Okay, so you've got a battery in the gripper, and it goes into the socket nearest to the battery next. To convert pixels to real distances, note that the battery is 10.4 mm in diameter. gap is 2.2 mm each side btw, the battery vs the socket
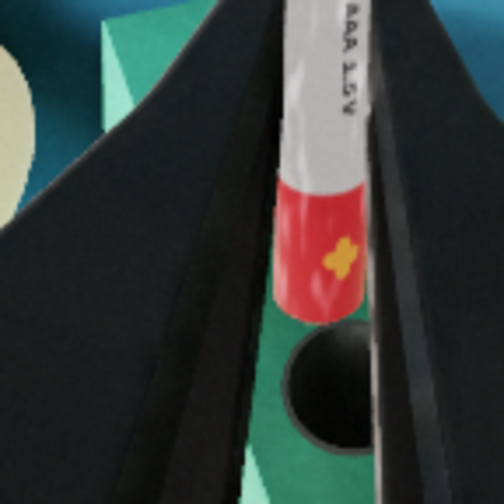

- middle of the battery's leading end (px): [319, 302]
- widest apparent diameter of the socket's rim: 128 px
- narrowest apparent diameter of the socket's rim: 123 px
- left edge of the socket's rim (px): [288, 380]
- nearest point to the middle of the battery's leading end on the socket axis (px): [355, 305]
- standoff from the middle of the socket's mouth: 10.6 mm
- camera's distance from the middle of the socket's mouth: 13.6 cm
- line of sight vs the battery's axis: 53.9°

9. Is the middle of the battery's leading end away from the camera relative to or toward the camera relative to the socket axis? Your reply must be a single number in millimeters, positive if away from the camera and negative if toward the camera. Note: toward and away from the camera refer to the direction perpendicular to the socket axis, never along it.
0.3
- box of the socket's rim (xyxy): [288, 325, 416, 448]
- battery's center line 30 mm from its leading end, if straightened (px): [326, 66]

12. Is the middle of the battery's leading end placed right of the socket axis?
no

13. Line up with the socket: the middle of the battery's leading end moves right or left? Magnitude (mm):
right, 4.2 mm
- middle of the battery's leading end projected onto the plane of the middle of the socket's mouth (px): [316, 379]

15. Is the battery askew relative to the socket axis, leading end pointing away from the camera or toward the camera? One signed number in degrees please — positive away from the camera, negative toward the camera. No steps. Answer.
-10.1

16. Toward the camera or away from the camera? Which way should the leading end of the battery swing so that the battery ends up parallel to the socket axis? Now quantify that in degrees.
away, 10.1°
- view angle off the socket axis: 40.6°
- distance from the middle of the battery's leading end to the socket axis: 4.2 mm
